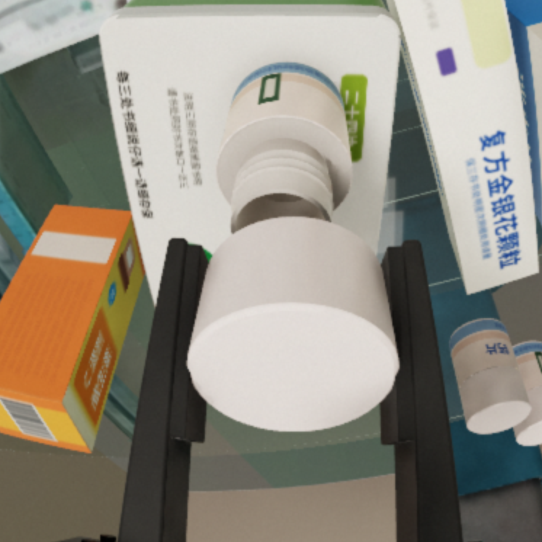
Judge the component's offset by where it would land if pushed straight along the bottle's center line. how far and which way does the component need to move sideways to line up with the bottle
3.8 mm left

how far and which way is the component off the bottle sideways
3.8 mm right

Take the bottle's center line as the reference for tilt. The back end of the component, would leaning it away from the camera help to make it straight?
Yes
